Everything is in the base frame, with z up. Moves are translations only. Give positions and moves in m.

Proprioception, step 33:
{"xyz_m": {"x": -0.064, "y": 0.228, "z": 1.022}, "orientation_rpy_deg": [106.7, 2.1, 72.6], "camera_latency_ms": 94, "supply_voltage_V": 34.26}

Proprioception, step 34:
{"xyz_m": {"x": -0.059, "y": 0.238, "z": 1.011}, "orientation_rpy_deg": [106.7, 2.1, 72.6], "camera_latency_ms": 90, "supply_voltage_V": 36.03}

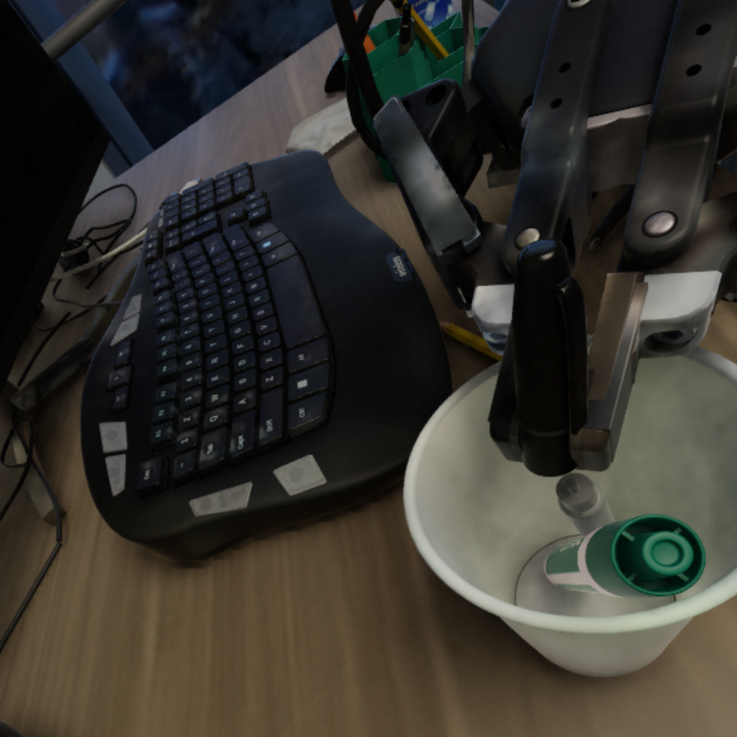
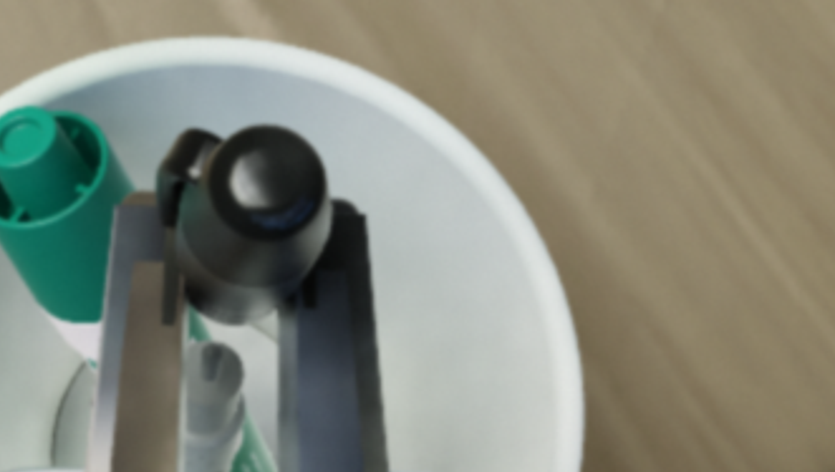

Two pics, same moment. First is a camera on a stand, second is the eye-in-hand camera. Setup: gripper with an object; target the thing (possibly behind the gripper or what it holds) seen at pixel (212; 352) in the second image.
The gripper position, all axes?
{"x": -0.059, "y": 0.238, "z": 1.011}

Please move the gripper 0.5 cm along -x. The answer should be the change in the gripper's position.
{"x": -0.005, "y": 0.000, "z": 0.000}
